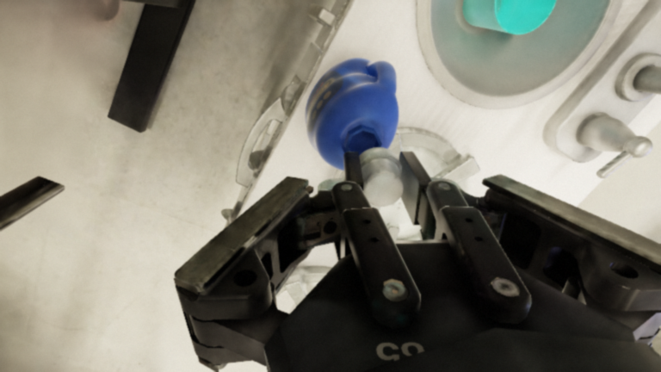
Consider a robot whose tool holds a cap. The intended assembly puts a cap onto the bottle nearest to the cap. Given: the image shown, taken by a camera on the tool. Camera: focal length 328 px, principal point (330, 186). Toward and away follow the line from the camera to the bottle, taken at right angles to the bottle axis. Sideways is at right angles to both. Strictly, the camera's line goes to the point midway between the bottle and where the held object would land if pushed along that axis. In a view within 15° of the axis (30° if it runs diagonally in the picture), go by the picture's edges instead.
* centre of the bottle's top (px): (363, 146)
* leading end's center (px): (376, 167)
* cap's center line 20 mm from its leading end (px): (382, 187)
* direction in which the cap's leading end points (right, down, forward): [-0.02, -0.52, 0.85]
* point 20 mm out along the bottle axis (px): (371, 159)
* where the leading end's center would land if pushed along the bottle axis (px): (374, 164)
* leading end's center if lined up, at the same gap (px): (365, 149)
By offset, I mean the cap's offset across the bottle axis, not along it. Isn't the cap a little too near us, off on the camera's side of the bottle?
No
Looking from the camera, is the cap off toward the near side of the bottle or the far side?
Far side
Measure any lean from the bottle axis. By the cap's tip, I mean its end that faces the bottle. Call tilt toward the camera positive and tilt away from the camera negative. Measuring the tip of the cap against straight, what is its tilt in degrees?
+3°
